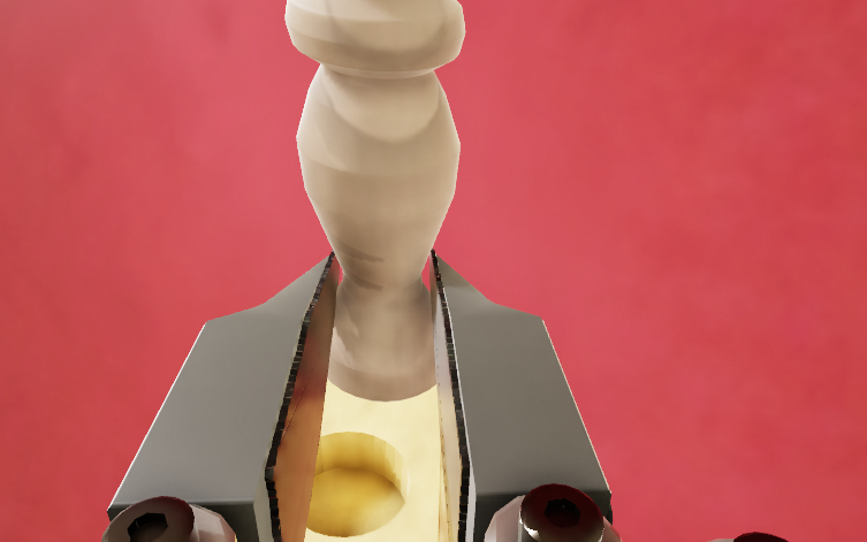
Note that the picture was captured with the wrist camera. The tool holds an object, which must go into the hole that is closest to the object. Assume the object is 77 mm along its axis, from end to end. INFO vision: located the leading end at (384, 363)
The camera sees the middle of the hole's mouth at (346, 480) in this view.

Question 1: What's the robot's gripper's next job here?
Move the object 7 mm left and 5 mm to the near side. Then slide it straight in.

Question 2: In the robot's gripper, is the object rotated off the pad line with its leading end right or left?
Left
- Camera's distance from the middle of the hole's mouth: 13.1 cm
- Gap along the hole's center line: 28 mm
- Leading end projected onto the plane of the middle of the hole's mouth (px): (381, 455)
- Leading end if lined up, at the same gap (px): (343, 387)
